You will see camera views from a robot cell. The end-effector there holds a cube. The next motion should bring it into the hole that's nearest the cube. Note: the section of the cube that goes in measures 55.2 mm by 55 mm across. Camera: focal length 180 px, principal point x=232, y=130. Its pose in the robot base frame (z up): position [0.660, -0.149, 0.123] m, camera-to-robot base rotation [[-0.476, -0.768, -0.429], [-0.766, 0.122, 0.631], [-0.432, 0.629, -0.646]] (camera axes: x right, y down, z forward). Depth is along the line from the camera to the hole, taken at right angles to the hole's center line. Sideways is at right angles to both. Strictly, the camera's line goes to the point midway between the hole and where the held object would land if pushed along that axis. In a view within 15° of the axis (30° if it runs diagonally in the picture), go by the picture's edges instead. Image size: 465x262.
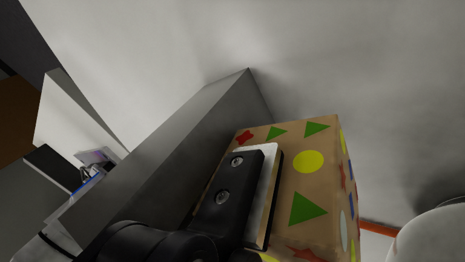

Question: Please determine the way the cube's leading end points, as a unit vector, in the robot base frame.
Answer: [0.00, 1.00, 0.01]

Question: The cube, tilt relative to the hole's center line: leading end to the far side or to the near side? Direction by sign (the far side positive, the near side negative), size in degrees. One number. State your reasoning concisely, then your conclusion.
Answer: Leading end at x=241, y=193
50 mm back along its center line: x=338, y=204
If it were straight, that would be at x=337, y=205
The difference has a component of 0.3 px to the far side
At about 0.57 px/mm, that's 0.3 / 0.57 = 0.5 mm
Its rear end leans asin(0.5 / 50) = 1° that way, so its leading end points to the near side
So: -1

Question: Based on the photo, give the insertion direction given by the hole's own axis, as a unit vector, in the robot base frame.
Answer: [0.00, 1.00, 0.00]

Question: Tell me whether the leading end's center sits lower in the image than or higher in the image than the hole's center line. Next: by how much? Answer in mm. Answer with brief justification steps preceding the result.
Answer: Leading end at x=241, y=193, hole at x=237, y=209
Gap along the axis ≈ 1.9 mm
Pushed straight in, it lands at x=238, y=193
Its miss has a component of 15.9 px toward the top of the picture
Scale that way ≈ 1.83 px/mm
Offset = 15.9 / 1.83 = 8.7 mm
So: Higher, 8.7 mm

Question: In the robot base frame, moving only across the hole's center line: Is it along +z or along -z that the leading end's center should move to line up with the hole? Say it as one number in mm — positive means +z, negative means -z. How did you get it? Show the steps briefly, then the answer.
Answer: Move toward the bottom of the picture ≈ 8.7 mm, along [-0.49, 0.00, 0.87]
Move to the far side ≈ 0.5 mm, along [-0.87, 0.00, -0.49]
z: 8.7 × 0.87 + 0.5 × -0.49 = 7.3 mm
So: 7.3

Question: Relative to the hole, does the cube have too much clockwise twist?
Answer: No.

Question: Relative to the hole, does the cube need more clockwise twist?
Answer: Yes.

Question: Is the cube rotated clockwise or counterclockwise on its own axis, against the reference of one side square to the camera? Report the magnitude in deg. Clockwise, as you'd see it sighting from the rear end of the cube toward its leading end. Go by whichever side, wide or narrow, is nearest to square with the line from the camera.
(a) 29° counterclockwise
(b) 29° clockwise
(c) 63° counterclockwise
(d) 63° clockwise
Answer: b

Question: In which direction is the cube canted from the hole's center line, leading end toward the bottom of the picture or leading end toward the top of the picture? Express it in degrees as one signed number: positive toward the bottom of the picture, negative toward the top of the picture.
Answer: 1

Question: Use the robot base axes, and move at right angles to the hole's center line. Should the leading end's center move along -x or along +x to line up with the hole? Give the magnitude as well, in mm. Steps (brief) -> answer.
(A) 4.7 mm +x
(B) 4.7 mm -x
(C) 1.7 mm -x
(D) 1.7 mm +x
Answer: Move toward the bottom of the picture ≈ 8.7 mm, along [-0.49, 0.00, 0.87]
Move to the far side ≈ 0.5 mm, along [-0.87, 0.00, -0.49]
x: 8.7 × -0.49 + 0.5 × -0.87 = -4.7 mm
So: B

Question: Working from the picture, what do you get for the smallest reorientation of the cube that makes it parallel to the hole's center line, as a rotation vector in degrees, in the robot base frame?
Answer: [-1, 0, 0]
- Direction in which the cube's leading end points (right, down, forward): [-0.77, 0.13, 0.62]
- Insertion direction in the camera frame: [-0.77, 0.12, 0.63]
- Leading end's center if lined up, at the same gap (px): x=239, y=209
